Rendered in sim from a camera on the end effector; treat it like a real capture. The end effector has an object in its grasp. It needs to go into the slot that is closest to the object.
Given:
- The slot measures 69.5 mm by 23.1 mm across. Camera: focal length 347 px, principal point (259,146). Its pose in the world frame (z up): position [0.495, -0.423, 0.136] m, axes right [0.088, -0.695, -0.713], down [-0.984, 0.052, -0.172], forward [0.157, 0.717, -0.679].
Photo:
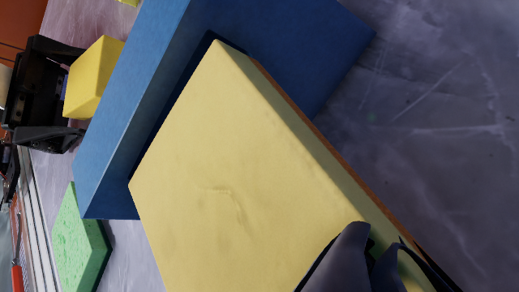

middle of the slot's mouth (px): (188,117)
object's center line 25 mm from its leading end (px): (216,170)
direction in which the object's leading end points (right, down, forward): [-0.48, -0.67, 0.57]
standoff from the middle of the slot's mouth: 5.6 mm
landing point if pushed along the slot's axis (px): (184,115)

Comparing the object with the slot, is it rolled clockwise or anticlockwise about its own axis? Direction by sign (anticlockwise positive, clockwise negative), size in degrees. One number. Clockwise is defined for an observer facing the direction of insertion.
0

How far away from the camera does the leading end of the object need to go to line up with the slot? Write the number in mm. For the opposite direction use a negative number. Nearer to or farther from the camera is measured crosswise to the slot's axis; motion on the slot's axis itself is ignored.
2.1

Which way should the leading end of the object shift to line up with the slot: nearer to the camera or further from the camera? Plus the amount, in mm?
further, 2.1 mm

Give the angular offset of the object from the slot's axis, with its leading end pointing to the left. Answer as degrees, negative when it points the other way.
0

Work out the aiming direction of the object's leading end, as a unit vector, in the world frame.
[0.71, 0.70, 0.07]

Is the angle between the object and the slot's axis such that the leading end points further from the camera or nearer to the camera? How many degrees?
nearer, 5°

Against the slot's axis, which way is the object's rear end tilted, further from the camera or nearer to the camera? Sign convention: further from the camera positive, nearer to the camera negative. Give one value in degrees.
5

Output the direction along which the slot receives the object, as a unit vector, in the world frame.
[0.67, 0.74, 0.00]

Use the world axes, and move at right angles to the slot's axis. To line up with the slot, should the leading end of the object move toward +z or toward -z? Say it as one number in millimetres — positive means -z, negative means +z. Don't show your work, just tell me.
2.0
